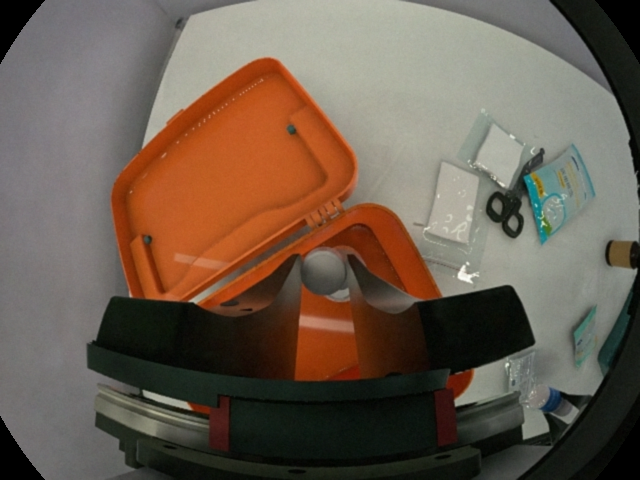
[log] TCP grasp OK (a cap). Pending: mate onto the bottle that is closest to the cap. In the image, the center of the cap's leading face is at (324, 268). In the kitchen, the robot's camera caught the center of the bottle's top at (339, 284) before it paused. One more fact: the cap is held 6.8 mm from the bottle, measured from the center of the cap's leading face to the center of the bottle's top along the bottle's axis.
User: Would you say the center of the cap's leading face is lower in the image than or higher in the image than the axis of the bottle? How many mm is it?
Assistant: higher, 12.3 mm
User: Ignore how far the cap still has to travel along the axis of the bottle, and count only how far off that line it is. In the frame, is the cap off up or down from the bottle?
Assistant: up
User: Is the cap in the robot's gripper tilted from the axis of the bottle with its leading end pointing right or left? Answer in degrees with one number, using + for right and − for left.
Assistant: -4
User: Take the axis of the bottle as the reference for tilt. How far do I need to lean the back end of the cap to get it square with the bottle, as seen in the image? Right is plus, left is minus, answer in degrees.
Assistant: -4°
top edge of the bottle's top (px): (339, 267)
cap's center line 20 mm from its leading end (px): (323, 273)
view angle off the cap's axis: 10°
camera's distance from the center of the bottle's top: 17.4 cm
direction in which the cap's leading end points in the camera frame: [0.05, -0.06, 1.00]
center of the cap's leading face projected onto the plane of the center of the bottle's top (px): (325, 266)
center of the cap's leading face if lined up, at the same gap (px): (339, 286)
